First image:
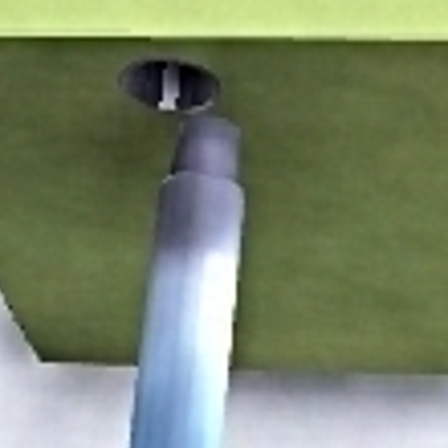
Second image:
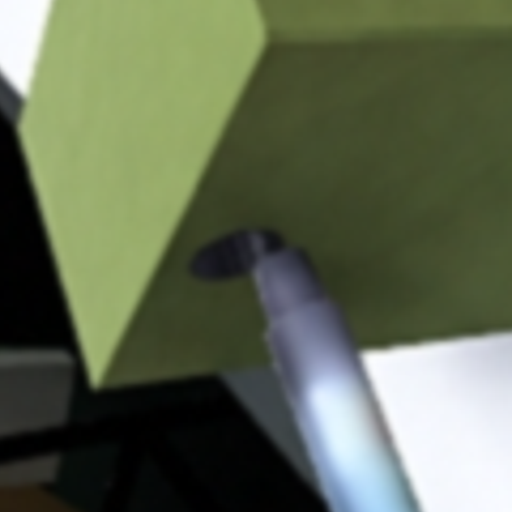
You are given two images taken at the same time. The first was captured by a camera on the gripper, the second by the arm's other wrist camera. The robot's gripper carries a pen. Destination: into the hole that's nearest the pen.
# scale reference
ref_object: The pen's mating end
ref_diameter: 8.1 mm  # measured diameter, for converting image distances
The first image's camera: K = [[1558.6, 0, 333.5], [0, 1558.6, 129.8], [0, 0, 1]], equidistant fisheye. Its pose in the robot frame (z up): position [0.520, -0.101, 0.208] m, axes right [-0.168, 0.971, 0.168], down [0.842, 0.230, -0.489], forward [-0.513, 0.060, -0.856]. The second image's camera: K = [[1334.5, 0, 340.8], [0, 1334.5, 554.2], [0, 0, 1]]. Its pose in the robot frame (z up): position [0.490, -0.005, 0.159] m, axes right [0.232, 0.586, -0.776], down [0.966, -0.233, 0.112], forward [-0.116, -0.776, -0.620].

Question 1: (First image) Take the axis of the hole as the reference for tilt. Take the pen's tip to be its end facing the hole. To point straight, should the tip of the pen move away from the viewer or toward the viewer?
away
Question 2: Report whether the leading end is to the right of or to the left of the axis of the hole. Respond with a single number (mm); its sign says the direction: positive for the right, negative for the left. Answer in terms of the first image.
+4.2
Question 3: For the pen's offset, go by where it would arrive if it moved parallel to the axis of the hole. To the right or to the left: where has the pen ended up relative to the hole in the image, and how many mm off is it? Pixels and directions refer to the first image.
To the right, 4.2 mm
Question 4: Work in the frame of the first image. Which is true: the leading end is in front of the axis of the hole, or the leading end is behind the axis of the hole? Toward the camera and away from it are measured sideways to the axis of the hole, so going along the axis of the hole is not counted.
Behind
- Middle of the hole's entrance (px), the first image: [169, 86]
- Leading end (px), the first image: [209, 128]
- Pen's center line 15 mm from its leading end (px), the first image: [192, 275]
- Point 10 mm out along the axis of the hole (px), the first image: [158, 178]
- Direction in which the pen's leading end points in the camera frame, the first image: [0.07, -0.89, 0.45]
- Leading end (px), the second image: [280, 262]
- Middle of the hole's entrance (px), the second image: [236, 255]
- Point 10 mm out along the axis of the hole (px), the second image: [265, 344]
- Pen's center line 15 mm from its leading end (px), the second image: [333, 399]
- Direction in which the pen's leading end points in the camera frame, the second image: [-0.35, -0.92, 0.16]
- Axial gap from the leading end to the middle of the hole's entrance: 3.2 mm
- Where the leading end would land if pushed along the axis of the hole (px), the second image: [271, 233]
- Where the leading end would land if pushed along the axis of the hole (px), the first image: [211, 100]
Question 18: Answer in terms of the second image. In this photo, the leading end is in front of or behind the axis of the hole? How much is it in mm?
In front, 2.3 mm
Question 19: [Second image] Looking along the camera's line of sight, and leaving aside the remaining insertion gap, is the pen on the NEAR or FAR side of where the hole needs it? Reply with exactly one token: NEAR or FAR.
NEAR
